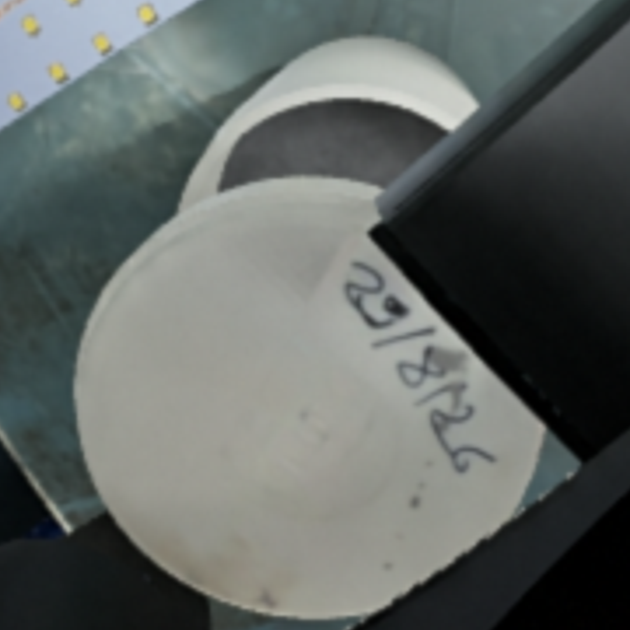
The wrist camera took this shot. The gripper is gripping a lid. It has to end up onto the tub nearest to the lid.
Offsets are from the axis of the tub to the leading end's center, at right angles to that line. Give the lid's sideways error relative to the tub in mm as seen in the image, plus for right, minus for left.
-2 mm
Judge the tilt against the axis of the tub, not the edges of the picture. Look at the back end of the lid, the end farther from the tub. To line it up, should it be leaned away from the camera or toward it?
Away
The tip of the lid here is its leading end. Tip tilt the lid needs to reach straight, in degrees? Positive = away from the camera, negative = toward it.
-3°
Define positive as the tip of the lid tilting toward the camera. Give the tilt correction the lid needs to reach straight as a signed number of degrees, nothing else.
3
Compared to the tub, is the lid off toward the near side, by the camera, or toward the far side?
Toward the far side, 16 mm.
